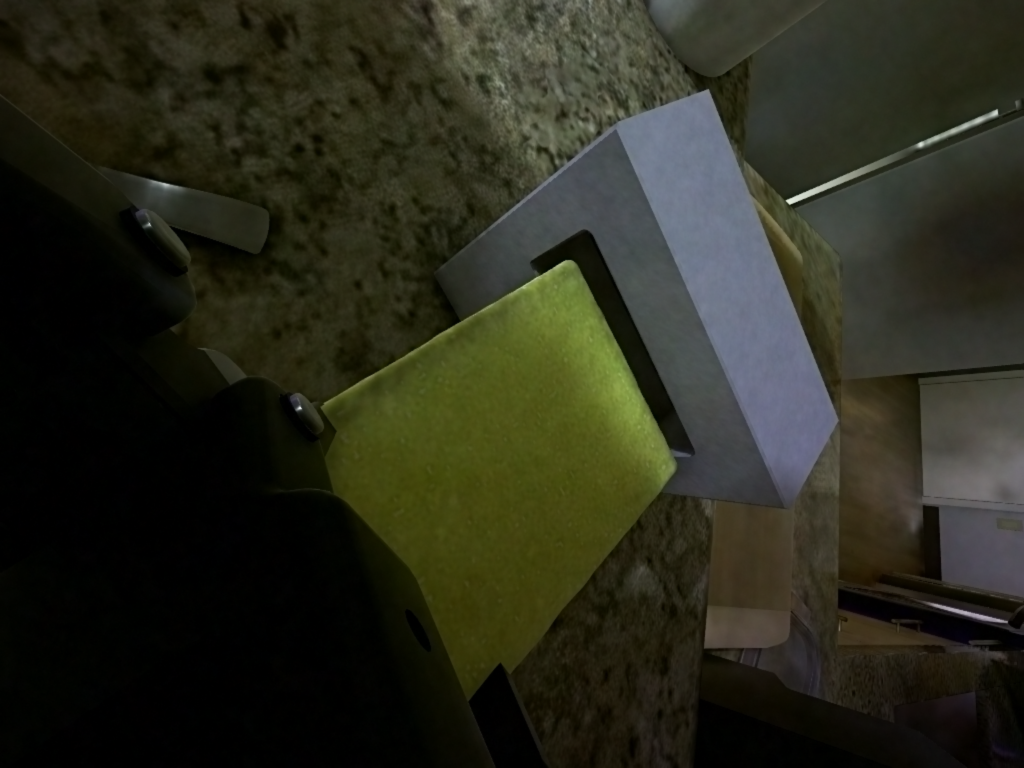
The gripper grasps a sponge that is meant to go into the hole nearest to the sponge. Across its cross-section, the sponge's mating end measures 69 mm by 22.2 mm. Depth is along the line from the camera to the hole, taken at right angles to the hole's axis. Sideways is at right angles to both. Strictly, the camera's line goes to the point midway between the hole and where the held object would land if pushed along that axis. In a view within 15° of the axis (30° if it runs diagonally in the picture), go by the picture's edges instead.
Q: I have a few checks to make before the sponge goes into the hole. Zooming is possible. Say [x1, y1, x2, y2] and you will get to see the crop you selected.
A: [220, 100, 770, 650]
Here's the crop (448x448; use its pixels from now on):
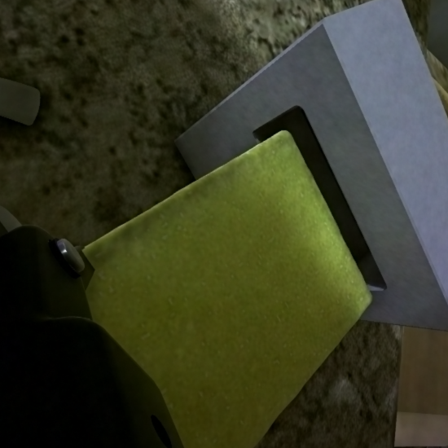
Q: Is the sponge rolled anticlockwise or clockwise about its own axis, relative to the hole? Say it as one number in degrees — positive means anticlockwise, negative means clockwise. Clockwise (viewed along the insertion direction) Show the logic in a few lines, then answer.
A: Across its leading end, its midline runs from (269, 137) to (353, 296)
Matched to the hole, that would run from (270, 137) to (352, 296)
So it's rolled about 1° anticlockwise
=> 1
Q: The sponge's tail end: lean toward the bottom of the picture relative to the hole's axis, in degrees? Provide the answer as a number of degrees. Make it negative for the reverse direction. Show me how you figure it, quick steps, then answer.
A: Leading end at (313, 221)
50 mm back along its center line: (215, 306)
If it were straight, that would be at (215, 305)
The difference has a component of 0.6 px toward the bottom of the picture
At about 3.41 px/mm, that's 0.6 / 3.41 = 0.2 mm
Its tail end leans asin(0.2 / 50) = 0° that way
=> 0
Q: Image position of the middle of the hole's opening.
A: (319, 209)
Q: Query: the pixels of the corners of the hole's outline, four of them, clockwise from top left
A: (251, 131), (300, 102), (390, 291), (333, 288)
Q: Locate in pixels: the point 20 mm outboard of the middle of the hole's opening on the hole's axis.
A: (285, 236)
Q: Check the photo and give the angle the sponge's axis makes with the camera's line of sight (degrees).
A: 49
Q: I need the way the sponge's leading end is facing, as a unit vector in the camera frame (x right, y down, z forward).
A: [0.69, -0.52, 0.51]
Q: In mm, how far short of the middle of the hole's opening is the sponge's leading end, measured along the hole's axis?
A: 5.7 mm
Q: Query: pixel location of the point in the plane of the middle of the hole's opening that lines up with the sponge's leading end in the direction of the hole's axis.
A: (322, 213)
